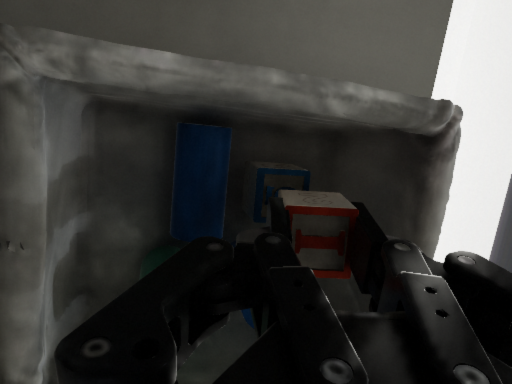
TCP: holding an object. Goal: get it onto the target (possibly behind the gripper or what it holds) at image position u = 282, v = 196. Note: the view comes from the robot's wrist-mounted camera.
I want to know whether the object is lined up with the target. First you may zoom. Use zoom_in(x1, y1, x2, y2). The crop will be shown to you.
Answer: zoom_in(230, 140, 360, 270)
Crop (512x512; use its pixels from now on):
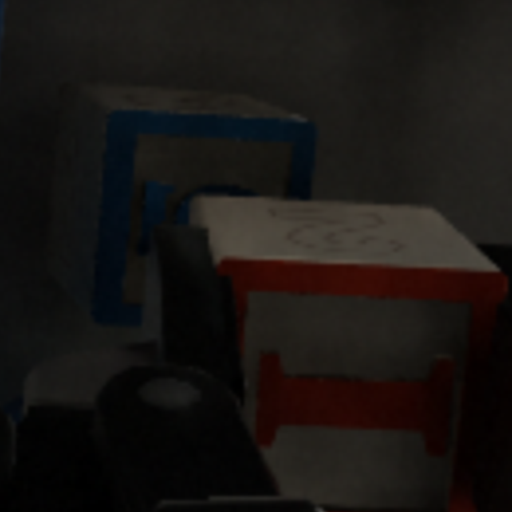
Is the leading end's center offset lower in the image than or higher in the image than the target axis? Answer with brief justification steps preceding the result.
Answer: Leading end at (302, 321), target at (205, 222)
Gap along the axis ≈ 26.5 mm
Pushed straight on, it lands at (232, 271)
Its miss has a component of 50.0 px toward the bottom of the picture
Scale that way ≈ 7.22 px/mm
Offset = 50.0 / 7.22 = 6.9 mm
Answer: lower
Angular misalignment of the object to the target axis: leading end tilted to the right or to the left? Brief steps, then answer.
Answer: Leading end at (302, 321)
20 mm back along its center line: (331, 377)
If it were straight, that would be at (370, 369)
The difference has a component of 37.0 px to the left
At about 8.75 px/mm, that's 37.0 / 8.75 = 4.2 mm
Its rear end leans asin(4.2 / 20) = 12° that way, so its leading end points to the right
Answer: right
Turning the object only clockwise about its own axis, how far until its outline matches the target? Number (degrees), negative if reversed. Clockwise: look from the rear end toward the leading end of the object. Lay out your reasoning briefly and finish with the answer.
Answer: Across its leading end, its midline runs from (181, 315) to (423, 327)
Matched to the target, that would run from (181, 311) to (422, 331)
So it's rolled about 2° anticlockwise
Answer: 2
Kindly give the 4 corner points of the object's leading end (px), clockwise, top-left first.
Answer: (190, 194), (436, 207), (410, 443), (172, 432)
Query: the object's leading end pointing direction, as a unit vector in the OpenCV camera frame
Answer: [-0.03, -0.22, 0.97]
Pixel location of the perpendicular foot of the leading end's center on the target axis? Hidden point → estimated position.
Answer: (273, 266)
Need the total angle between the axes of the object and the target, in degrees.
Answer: 12 deg
